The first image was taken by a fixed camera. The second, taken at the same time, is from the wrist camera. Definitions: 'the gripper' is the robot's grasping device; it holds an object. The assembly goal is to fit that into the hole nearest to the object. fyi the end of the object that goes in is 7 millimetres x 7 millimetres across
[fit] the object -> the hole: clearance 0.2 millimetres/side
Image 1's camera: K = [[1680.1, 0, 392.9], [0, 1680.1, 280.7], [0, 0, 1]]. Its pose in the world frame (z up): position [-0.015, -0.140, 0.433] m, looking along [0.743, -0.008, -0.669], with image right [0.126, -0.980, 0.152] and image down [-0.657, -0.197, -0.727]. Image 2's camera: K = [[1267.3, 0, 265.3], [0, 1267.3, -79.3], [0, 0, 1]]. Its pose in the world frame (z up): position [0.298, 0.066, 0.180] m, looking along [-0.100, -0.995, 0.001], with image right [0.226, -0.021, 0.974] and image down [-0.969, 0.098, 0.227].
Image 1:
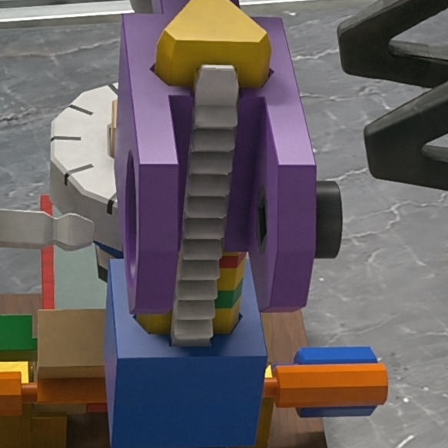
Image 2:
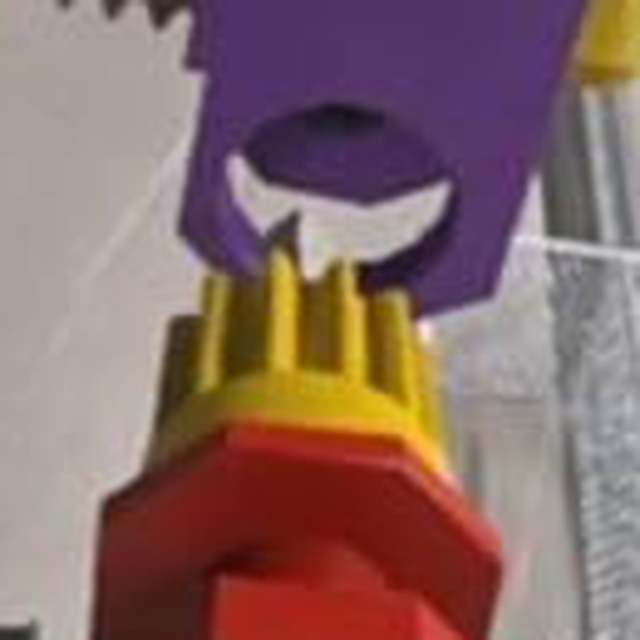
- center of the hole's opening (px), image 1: (262,219)
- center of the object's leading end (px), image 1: (93,233)
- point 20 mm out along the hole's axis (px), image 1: (169,219)
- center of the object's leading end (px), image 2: (296,228)
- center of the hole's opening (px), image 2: (344,90)
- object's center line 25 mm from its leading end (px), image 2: (295,377)
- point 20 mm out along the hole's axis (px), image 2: (339,169)
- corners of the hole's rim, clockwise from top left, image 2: (306,89), (343,56), (382,90), (345,122)
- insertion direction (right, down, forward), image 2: [0.09, -0.39, 0.92]
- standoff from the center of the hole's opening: 35.7 mm
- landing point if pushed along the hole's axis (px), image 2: (313,76)
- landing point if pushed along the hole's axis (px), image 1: (259,233)

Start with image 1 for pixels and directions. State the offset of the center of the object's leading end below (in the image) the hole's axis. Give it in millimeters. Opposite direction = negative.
2.9

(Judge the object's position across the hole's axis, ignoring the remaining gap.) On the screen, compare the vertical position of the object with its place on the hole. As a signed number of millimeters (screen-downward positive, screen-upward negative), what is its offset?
+2.9 mm

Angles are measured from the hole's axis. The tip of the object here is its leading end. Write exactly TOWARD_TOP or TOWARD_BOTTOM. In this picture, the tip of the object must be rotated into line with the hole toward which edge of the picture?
TOWARD_TOP

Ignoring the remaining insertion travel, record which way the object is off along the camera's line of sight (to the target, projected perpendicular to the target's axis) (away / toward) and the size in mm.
Away, 4.0 mm

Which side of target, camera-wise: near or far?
Far.

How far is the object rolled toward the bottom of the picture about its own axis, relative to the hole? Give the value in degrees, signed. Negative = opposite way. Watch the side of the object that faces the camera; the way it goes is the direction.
9

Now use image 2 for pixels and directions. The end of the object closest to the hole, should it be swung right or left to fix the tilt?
It should be swung right.
